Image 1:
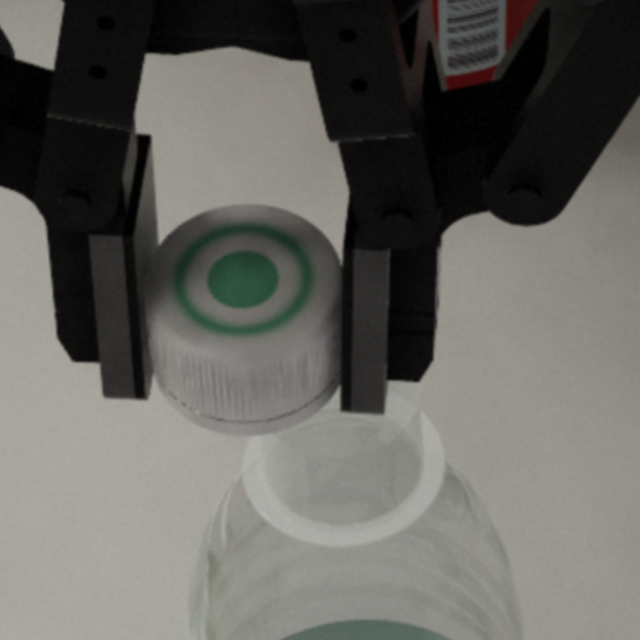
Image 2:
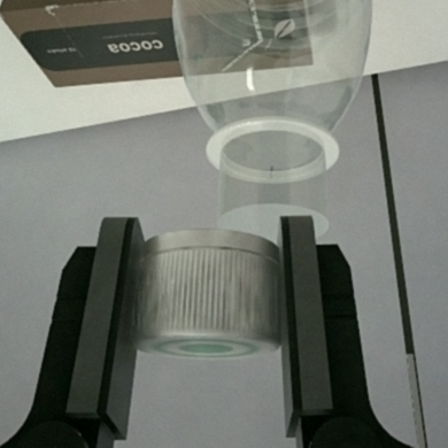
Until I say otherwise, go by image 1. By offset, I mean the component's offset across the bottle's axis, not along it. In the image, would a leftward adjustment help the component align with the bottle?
No
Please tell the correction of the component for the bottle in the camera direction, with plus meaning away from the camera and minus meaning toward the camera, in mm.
-3.2 mm
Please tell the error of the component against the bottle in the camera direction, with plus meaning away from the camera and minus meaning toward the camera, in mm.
+3.2 mm
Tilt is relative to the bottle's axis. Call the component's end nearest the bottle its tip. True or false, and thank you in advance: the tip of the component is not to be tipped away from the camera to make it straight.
True
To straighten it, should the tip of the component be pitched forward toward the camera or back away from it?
The tip should be pitched forward toward the camera.
